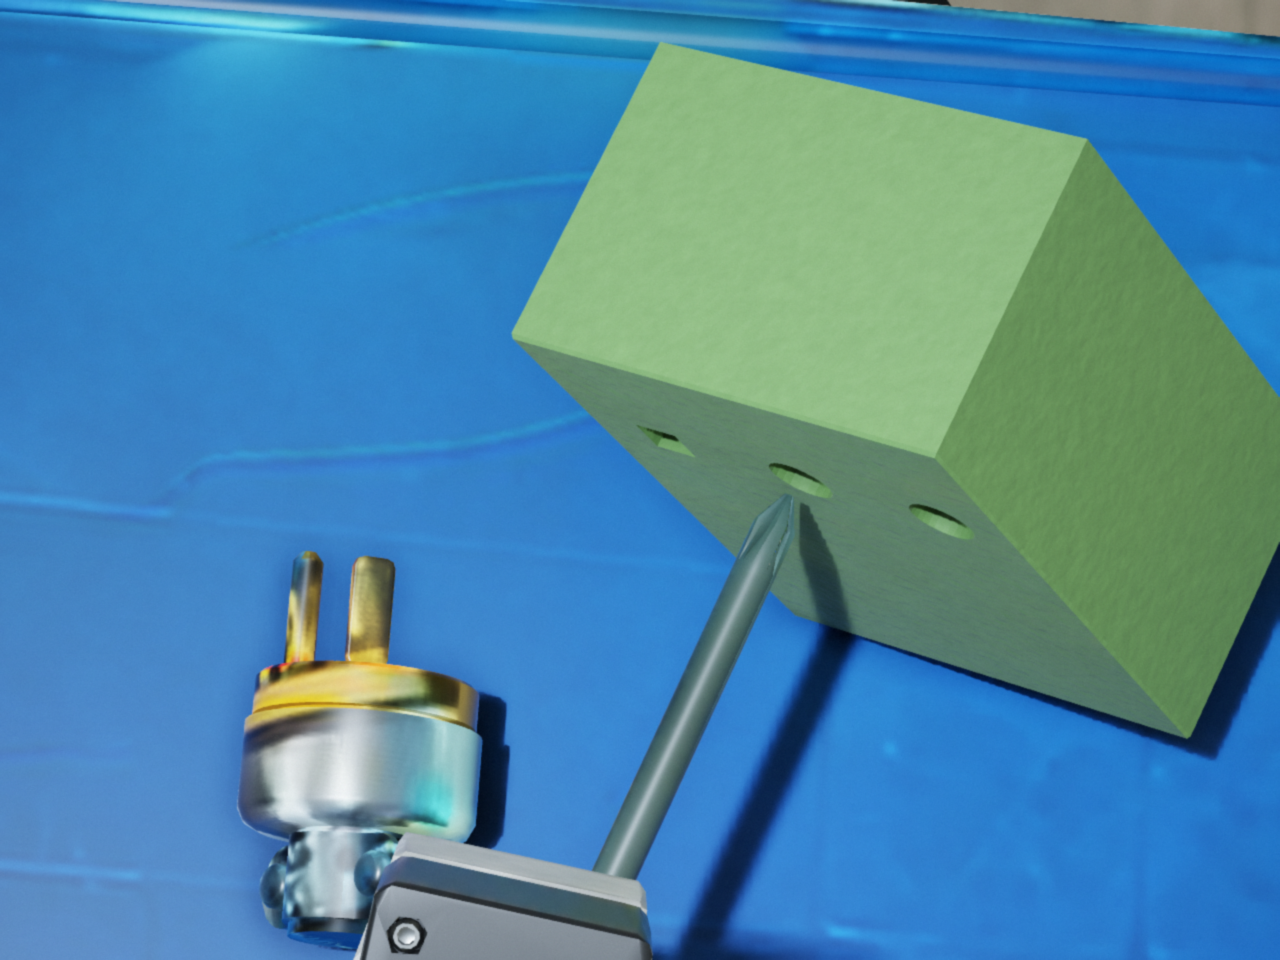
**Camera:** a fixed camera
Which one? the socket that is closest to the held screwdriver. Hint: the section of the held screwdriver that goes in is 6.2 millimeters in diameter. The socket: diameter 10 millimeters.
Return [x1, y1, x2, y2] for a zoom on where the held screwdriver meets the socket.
[700, 420, 940, 660]
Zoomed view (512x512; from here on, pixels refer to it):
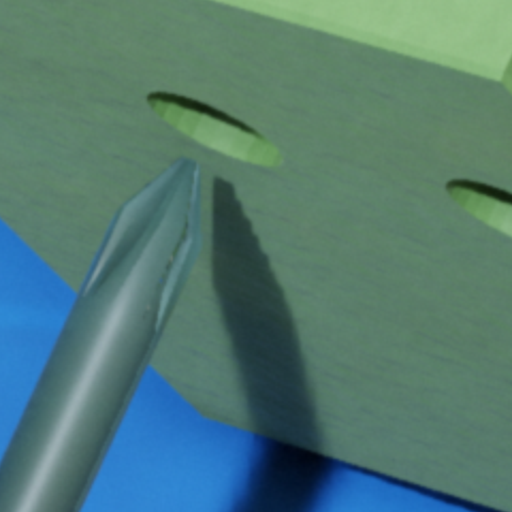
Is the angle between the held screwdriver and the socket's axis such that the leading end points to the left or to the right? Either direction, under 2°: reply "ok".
ok
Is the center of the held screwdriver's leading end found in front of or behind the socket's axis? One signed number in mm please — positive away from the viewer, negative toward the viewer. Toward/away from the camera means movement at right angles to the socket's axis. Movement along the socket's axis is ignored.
0
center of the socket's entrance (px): (215, 129)
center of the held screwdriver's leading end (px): (190, 161)
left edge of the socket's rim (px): (147, 96)
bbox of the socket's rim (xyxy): [146, 91, 283, 166]
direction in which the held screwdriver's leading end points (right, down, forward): [0.41, -0.88, 0.23]
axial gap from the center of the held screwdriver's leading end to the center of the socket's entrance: 3 mm
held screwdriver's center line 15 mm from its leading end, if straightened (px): (92, 360)
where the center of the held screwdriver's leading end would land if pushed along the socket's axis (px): (207, 125)
